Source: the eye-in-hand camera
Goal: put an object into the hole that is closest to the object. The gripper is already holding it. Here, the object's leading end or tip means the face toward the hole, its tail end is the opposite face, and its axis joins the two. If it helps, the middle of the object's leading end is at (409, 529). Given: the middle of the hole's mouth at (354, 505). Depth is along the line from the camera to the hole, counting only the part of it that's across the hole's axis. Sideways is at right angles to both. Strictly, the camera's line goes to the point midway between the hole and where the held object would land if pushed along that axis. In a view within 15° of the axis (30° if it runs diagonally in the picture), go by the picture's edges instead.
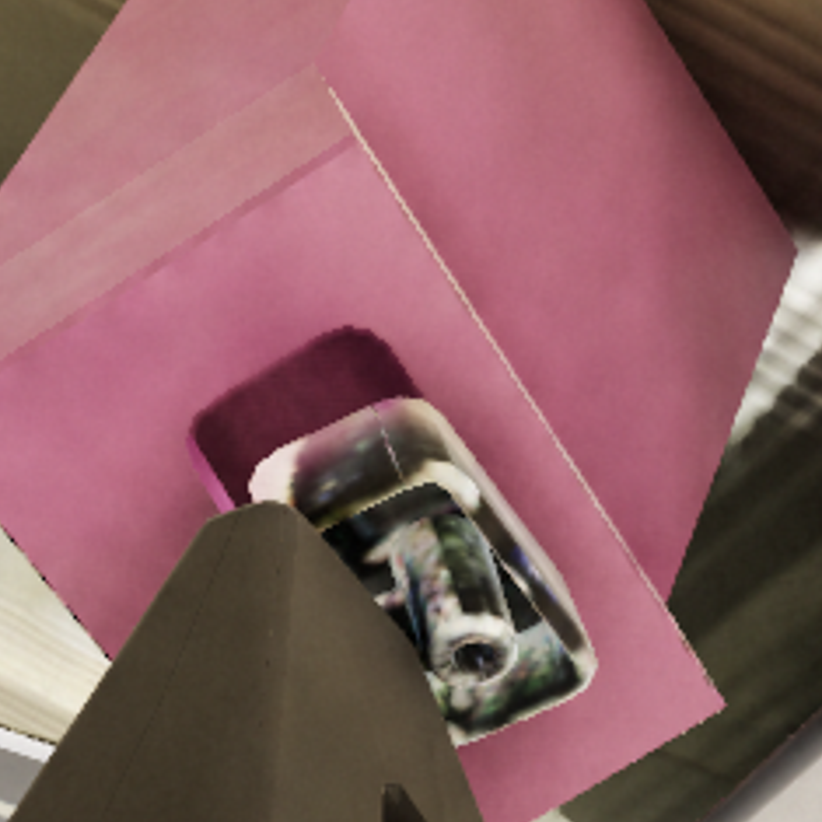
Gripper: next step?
Swing the object's tail end 7° to the right and 10° nearer to the camera, pivoting on its leading end. Shift the object 2 mm to the left. Then slide it straight in.
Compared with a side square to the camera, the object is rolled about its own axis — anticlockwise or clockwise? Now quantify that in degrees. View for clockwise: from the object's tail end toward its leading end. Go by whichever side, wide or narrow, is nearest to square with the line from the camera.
18° anticlockwise
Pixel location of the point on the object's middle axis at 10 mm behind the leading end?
(441, 664)
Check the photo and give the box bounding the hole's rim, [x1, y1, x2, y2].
[157, 305, 541, 689]
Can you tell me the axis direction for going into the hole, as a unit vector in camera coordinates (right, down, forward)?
[-0.15, -0.42, 0.90]
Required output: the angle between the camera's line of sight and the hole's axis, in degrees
31
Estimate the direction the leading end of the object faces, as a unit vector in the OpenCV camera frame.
[-0.10, -0.60, 0.80]
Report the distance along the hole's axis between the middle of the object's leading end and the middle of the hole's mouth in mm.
4 mm
